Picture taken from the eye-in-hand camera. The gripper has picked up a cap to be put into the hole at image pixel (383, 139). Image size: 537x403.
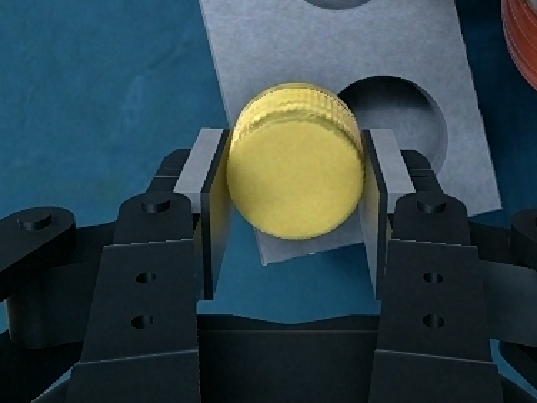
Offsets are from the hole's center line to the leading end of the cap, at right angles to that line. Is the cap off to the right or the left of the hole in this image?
The left
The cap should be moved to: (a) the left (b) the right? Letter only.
b
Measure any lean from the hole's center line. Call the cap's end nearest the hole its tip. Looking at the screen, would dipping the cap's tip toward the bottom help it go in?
Yes
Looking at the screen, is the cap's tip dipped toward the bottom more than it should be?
No
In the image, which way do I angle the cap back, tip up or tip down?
Tip down
